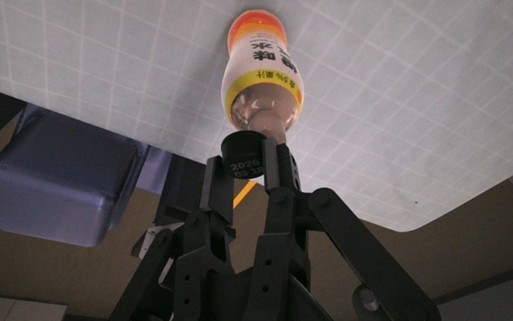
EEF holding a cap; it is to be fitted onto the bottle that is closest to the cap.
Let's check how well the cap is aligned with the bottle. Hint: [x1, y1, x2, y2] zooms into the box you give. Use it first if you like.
[160, 60, 310, 210]
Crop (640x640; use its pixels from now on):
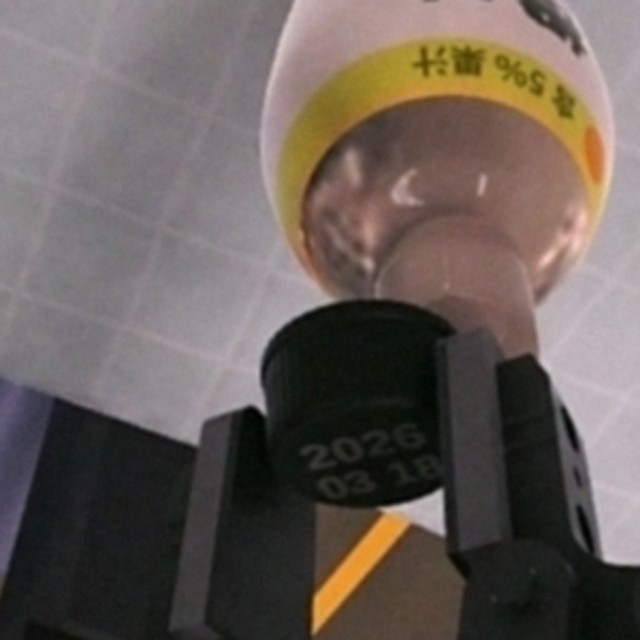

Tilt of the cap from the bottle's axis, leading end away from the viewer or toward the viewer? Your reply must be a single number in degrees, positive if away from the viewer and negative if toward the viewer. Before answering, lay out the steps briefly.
Leading end at (365, 365)
10 mm back along its center line: (368, 421)
If it were straight, that would be at (365, 412)
The difference has a component of 10.4 px away from the viewer
At about 5.15 px/mm, that's 10.4 / 5.15 = 2.0 mm
Its rear end leans asin(2.0 / 10) = 12° that way, so its leading end points toward the viewer
=> -12

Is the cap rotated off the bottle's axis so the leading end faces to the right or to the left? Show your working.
Leading end at (365, 365)
10 mm back along its center line: (368, 421)
If it were straight, that would be at (365, 412)
The difference has a component of 2.3 px to the right
At about 7.08 px/mm, that's 2.3 / 7.08 = 0.3 mm
Its rear end leans asin(0.3 / 10) = 2° that way, so its leading end points to the left
=> left

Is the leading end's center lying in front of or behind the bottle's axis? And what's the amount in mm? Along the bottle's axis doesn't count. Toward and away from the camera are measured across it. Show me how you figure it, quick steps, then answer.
Leading end at (365, 365), bottle at (458, 359)
Gap along the axis ≈ 5.7 mm
Pushed straight on, it lands at (364, 340)
Its miss has a component of 24.4 px toward the viewer
Scale that way ≈ 5.05 px/mm
Offset = 24.4 / 5.05 = 4.8 mm
=> in front, 4.8 mm

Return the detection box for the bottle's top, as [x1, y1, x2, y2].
[377, 294, 538, 418]

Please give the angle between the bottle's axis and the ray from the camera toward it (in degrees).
41°

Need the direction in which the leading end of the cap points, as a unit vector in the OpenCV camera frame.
[-0.08, -0.82, 0.56]

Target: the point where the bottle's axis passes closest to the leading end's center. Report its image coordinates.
(461, 384)
